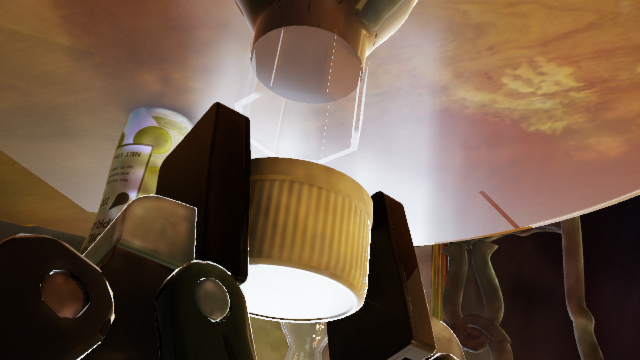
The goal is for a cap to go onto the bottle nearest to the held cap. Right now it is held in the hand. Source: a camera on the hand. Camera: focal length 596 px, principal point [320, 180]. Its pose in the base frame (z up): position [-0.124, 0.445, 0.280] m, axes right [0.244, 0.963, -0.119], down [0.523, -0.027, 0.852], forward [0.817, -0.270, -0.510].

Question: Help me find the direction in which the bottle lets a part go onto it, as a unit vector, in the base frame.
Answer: [0.00, 0.00, -1.00]

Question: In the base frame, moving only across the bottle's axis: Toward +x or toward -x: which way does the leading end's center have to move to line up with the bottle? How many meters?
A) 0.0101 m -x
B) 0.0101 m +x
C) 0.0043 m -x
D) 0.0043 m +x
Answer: C

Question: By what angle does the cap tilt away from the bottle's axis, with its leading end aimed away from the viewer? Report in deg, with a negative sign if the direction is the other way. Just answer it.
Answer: 0

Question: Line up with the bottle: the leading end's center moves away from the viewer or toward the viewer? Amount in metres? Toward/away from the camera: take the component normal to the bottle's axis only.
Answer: 0.0041 m toward

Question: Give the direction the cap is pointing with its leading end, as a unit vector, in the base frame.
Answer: [0.00, -0.02, -1.00]

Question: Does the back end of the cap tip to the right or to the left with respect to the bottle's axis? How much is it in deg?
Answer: 1° right

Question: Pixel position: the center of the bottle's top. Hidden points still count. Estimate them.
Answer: [296, 127]

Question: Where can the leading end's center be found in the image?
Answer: [290, 202]

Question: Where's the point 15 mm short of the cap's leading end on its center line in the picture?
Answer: [280, 271]
